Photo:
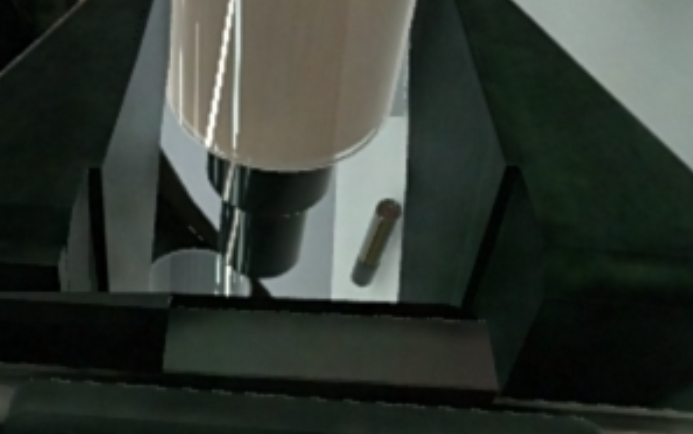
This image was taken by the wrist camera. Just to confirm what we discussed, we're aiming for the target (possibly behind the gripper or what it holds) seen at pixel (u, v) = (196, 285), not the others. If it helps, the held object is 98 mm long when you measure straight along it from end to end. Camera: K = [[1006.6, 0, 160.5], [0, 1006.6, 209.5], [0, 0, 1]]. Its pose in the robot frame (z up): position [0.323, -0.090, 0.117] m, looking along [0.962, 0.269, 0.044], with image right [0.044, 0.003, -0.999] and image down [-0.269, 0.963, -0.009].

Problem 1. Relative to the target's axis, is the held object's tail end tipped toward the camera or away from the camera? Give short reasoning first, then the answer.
If it were straight, the held object would be seen about 48° from end-on
It's seen about 43° from end-on
Its tail end leans 48 - 43 = 5° toward the camera, so its leading end points away from the camera
=> Toward

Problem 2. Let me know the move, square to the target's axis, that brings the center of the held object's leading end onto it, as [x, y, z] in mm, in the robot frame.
[5.6, -3.2, 11.4]

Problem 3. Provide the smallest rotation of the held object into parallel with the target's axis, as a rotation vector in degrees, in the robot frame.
[1, -1, 5]

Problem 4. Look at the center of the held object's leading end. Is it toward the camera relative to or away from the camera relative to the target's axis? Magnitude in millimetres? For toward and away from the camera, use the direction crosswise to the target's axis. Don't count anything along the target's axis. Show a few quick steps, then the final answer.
Leading end at (259, 251), target at (196, 285)
Gap along the axis ≈ 16.6 mm
Pushed straight in, it lands at (252, 310)
Its miss has a component of 19.1 px toward the camera
Scale that way ≈ 3.43 px/mm
Offset = 19.1 / 3.43 = 5.6 mm
=> Toward, 5.6 mm

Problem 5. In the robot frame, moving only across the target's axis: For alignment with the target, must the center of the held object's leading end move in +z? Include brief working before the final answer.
Move right ≈ -11.9 mm, along [-0.05, 0.08, -1.00]
Move away from the camera ≈ 5.6 mm, along [0.91, -0.42, -0.08]
z: -11.9 × -1.0 + 5.6 × -0.08 = 11.5 mm
=> Yes

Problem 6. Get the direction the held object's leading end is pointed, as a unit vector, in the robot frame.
[0.49, 0.87, 0.04]

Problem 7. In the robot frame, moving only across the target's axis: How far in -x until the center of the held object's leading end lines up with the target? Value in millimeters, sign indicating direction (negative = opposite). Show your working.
Move right ≈ -11.9 mm, along [-0.05, 0.08, -1.00]
Move away from the camera ≈ 5.6 mm, along [0.91, -0.42, -0.08]
x: -11.9 × -0.05 + 5.6 × 0.91 = 5.7 mm
=> -5.7

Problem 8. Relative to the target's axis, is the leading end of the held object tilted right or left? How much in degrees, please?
0°

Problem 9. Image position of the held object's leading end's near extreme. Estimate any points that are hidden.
(257, 282)

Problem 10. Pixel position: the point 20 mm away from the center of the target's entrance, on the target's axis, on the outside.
(202, 213)

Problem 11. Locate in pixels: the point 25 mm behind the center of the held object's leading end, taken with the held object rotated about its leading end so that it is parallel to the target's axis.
(272, 148)

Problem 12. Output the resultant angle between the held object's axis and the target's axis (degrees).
5°
